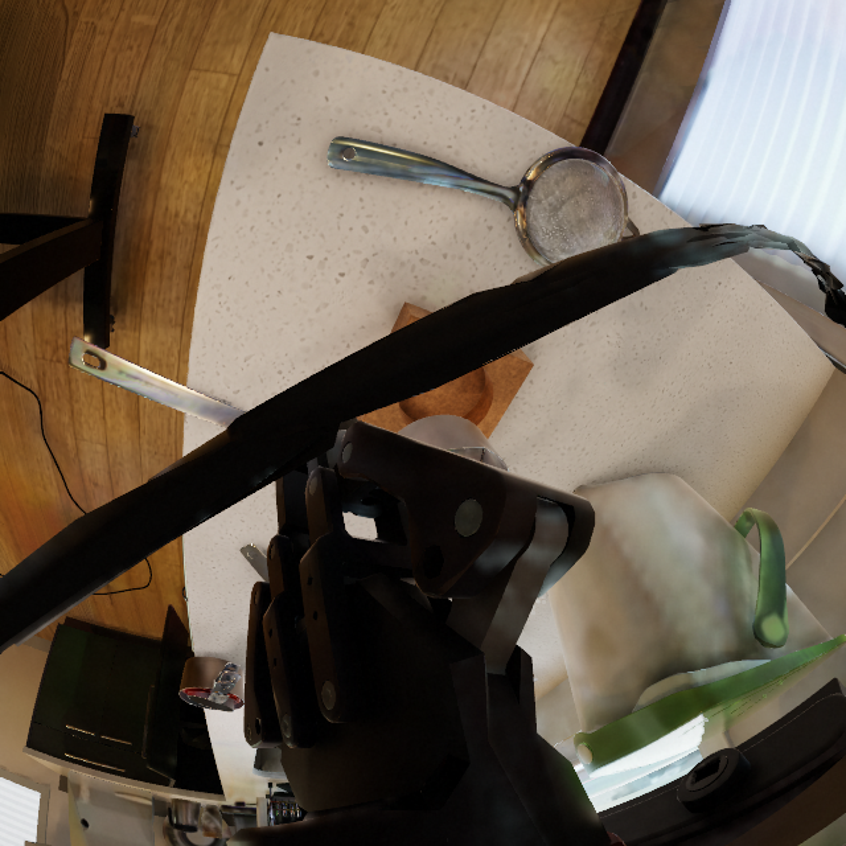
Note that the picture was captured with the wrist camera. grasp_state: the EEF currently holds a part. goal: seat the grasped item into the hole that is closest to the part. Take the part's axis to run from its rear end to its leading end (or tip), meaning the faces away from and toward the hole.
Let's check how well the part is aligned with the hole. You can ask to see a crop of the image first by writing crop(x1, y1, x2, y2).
crop(290, 270, 610, 590)
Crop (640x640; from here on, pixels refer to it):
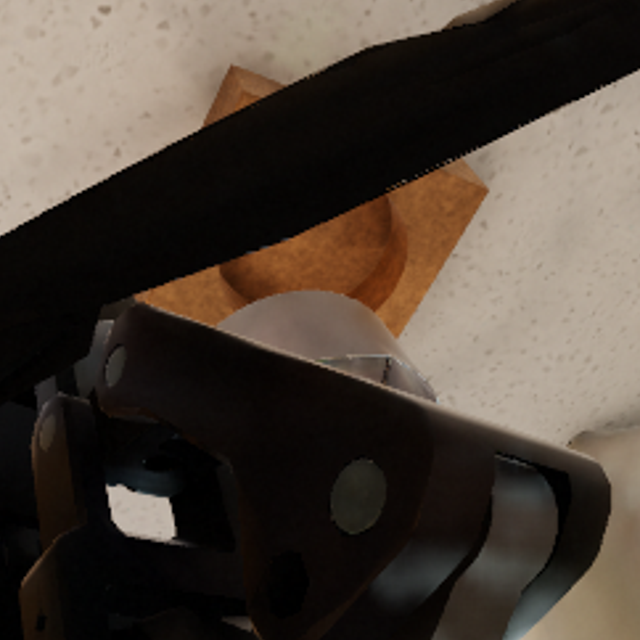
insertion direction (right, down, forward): [-0.18, -0.56, 0.81]
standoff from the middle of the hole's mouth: 53.9 mm
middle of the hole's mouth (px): [314, 261]
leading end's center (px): [289, 377]
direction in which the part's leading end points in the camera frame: [-0.23, -0.58, 0.78]
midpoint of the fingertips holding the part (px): [51, 341]

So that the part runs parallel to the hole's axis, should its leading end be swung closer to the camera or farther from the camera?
farther

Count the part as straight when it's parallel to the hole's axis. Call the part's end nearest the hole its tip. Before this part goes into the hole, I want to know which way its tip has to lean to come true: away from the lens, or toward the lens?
Away from the lens

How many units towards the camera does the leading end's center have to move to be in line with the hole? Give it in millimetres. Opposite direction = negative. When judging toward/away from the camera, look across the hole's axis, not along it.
-8.2
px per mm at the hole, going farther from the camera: 2.8
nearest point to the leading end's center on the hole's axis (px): [364, 377]
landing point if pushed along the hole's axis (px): [251, 259]
